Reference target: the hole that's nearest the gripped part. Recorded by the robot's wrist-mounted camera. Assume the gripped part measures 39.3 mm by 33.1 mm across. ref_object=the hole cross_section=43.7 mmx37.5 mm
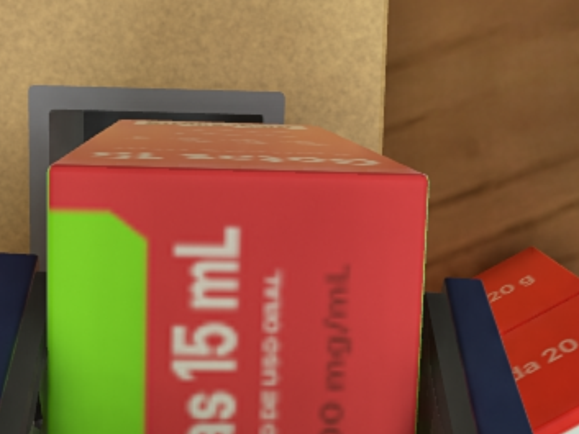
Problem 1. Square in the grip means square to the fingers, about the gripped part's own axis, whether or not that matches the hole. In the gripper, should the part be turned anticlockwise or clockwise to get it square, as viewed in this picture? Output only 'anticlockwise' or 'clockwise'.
clockwise

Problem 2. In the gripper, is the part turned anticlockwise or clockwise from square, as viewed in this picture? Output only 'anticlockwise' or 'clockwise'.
anticlockwise

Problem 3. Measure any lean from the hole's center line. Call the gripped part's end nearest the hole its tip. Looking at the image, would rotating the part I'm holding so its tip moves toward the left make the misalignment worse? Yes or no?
Yes

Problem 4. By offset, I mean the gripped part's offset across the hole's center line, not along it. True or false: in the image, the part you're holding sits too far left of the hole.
False

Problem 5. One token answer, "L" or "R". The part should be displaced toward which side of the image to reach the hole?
L

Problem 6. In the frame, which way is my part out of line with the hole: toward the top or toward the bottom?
top
